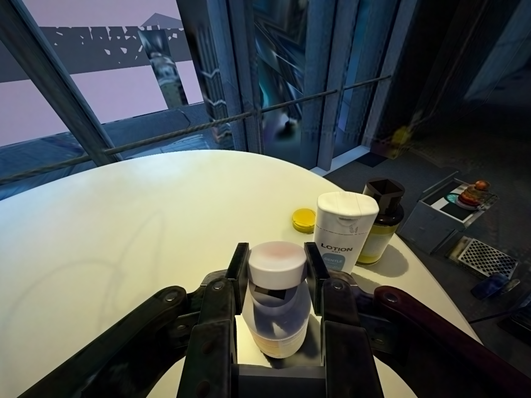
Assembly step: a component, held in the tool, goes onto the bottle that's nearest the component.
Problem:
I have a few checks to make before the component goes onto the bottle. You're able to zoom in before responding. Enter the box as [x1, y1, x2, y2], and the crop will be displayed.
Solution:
[220, 210, 350, 340]
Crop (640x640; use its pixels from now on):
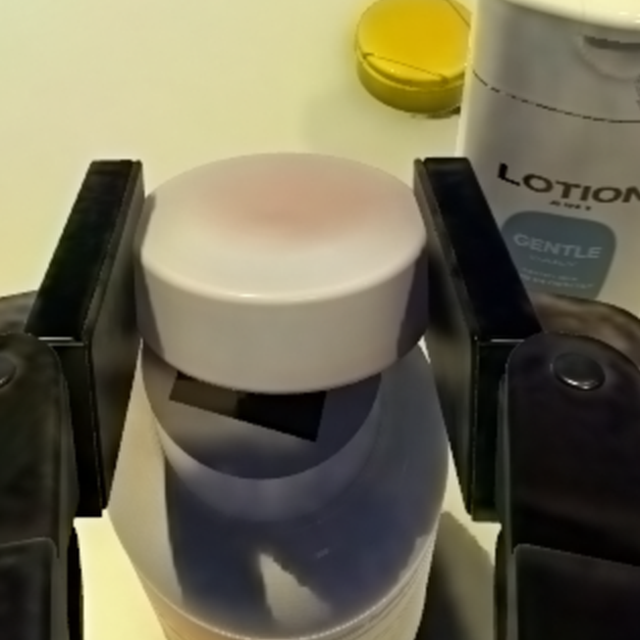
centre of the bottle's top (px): [260, 345]
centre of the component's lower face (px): [282, 296]
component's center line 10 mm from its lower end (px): [278, 227]
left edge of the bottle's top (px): [140, 358]
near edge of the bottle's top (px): [273, 479]
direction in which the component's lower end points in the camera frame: [0.06, 0.98, 0.18]
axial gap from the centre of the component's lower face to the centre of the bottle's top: 13.0 mm
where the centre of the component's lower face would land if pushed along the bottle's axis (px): [286, 342]
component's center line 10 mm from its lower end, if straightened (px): [278, 255]
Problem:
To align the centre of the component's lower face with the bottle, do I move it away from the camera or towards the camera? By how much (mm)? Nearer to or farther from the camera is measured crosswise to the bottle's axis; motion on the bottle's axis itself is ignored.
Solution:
towards, 0.1 mm
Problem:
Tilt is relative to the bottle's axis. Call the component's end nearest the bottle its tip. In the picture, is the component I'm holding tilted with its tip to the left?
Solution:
Yes
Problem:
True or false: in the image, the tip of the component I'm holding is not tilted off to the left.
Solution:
False
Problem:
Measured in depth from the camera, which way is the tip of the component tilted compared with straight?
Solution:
Toward the camera
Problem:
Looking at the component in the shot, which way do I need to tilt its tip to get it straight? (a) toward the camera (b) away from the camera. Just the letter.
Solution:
b
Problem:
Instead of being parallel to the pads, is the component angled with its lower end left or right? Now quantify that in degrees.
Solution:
right, 1 degree
